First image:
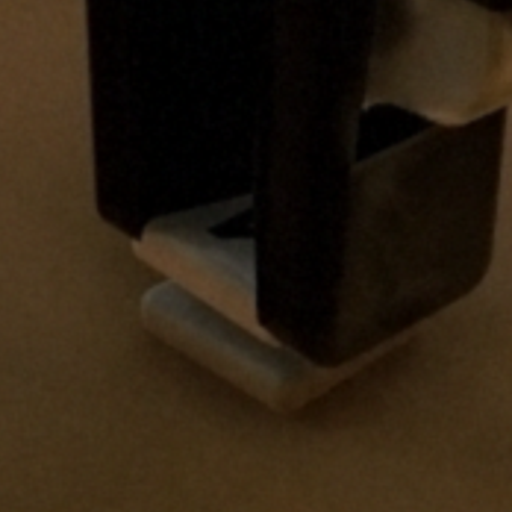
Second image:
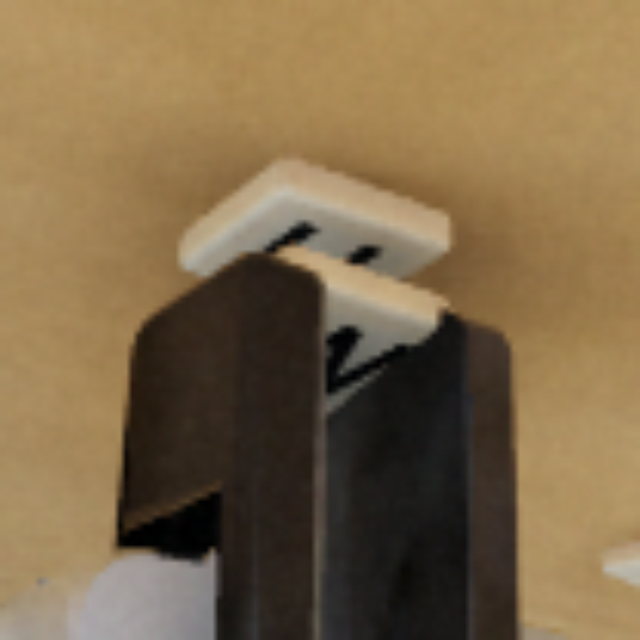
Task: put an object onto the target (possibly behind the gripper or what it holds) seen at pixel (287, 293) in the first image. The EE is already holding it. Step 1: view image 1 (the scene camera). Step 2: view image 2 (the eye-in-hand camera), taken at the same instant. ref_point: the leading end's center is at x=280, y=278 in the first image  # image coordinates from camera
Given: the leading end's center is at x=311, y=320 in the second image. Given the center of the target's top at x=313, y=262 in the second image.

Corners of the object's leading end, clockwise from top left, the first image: x=123, y=253, x=285, y=212, x=429, y=301, x=273, y=354
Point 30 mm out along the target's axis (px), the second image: x=303, y=578
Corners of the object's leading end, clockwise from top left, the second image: x=171, y=343, x=287, y=235, x=454, y=295, x=332, y=392
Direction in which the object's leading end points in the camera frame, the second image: [-0.09, -0.71, 0.70]
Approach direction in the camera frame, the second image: [0.03, -0.81, 0.59]
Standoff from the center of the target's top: 4 mm
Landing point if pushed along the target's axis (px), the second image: x=313, y=280
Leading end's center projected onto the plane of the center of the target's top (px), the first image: x=279, y=316

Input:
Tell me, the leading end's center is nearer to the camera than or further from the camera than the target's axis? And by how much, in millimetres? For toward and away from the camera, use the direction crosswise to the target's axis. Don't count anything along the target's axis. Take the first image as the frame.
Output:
4 mm nearer

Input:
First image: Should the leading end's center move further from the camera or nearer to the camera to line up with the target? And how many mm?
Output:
4 mm further

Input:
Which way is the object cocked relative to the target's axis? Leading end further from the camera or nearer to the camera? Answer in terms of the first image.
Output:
Nearer

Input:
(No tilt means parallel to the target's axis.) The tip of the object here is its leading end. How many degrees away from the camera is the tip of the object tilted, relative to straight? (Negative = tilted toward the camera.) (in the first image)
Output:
-7°

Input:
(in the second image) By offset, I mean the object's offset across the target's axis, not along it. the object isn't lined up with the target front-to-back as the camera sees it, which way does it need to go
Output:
forward, toward the camera
